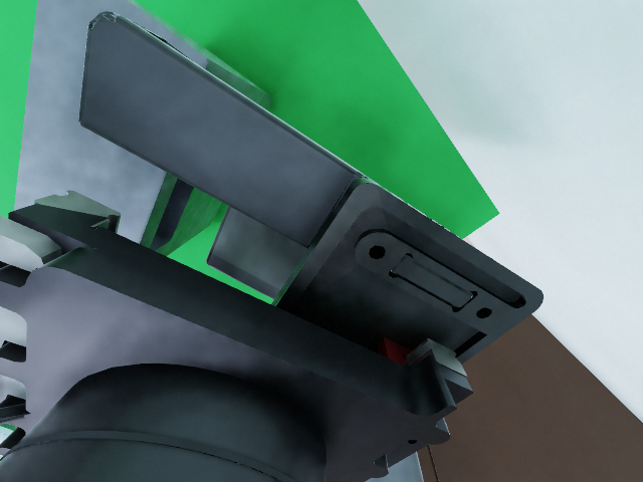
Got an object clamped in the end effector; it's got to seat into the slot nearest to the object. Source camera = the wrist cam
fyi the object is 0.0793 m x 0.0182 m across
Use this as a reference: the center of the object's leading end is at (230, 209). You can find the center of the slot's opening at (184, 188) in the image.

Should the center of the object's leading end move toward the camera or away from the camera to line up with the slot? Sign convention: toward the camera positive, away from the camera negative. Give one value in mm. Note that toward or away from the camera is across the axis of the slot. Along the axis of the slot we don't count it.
16.5
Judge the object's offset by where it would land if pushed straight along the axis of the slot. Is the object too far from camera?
Yes
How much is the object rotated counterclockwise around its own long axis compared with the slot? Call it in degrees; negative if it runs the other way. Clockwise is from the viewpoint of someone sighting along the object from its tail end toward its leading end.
5
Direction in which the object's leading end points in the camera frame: [-0.85, -0.50, -0.14]
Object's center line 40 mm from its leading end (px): (289, 243)
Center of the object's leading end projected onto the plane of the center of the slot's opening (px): (197, 189)
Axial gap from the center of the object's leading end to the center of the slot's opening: 20.5 mm
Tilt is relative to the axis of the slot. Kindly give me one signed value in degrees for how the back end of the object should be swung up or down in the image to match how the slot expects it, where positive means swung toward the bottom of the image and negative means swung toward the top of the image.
+2°
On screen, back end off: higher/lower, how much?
Higher, 2°
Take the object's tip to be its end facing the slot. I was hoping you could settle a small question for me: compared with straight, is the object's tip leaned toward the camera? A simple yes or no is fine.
No
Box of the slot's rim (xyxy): [146, 109, 225, 256]
